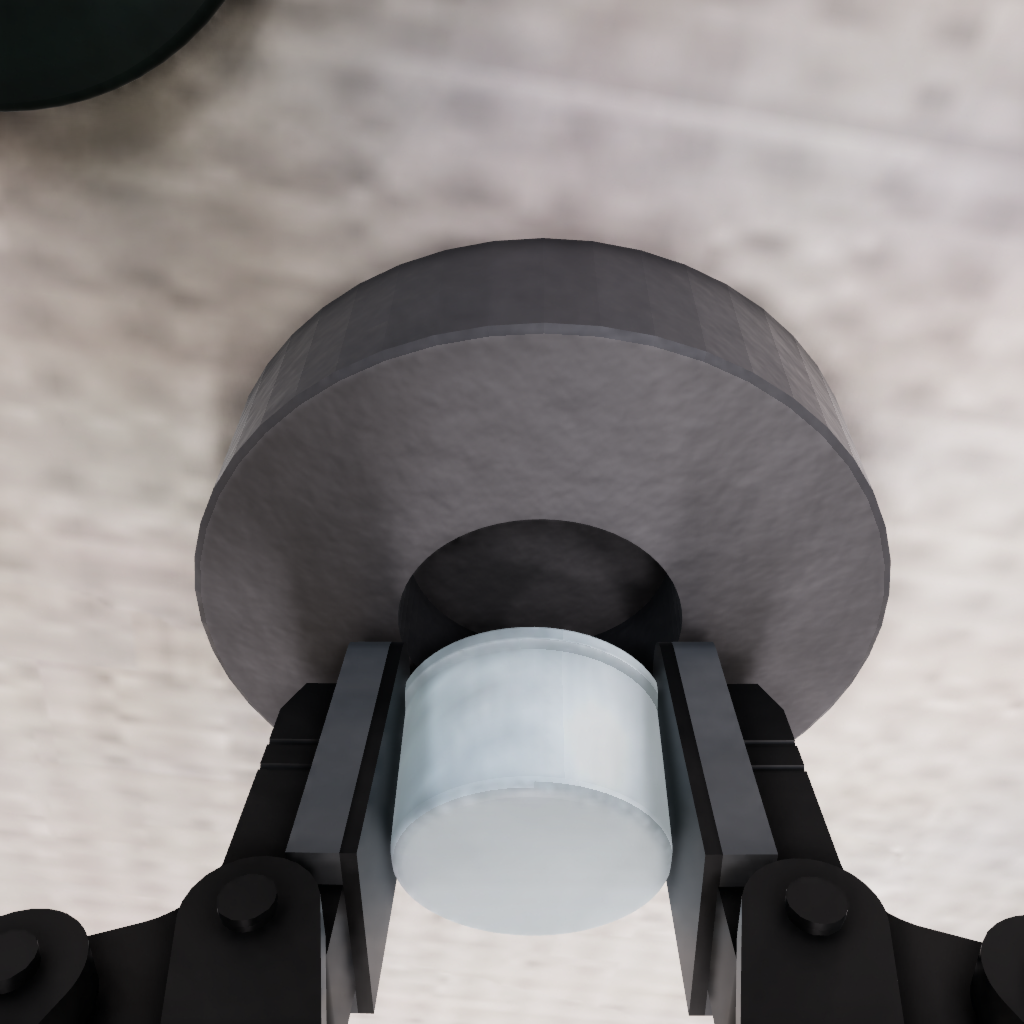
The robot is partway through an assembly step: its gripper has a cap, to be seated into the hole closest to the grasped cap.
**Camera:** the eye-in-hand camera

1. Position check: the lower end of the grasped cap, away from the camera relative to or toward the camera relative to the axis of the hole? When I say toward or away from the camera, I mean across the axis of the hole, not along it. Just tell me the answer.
away
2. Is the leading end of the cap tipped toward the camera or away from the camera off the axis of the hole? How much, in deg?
0°
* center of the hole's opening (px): [539, 626]
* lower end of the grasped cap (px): [531, 716]
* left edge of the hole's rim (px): [398, 626]
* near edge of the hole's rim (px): [539, 519]
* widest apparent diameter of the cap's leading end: 266 px
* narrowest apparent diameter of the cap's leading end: 167 px
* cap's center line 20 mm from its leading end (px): [531, 857]
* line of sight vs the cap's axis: 52°
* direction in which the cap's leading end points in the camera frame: [0.02, -0.65, 0.76]
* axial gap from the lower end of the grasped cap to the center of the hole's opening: 4.2 mm
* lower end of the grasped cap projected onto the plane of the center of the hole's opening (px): [531, 690]
